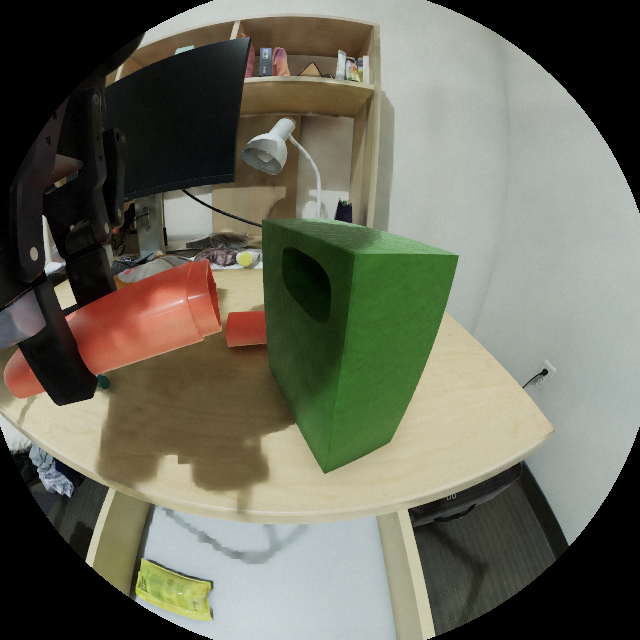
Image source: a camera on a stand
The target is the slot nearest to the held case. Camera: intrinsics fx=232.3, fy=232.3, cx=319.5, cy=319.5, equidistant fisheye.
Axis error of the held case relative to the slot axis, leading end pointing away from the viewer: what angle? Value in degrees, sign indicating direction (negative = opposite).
-4
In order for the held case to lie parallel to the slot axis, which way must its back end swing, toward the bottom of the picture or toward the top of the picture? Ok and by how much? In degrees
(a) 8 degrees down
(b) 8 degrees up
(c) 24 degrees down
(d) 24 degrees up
b
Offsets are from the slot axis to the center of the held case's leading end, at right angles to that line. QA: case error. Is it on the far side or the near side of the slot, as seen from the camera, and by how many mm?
Far side, 7 mm
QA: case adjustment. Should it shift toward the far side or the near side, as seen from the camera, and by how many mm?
Near side, 7 mm
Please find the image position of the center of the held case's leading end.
(213, 289)
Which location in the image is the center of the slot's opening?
(300, 279)
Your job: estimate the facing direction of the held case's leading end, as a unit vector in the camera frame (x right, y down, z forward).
[0.90, -0.30, 0.32]
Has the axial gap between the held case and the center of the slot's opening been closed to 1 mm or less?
no
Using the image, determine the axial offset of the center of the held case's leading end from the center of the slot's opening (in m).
0.030 m
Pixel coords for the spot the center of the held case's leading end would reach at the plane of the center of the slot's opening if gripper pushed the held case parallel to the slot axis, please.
(293, 278)
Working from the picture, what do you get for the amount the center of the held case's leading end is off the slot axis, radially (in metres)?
0.007 m
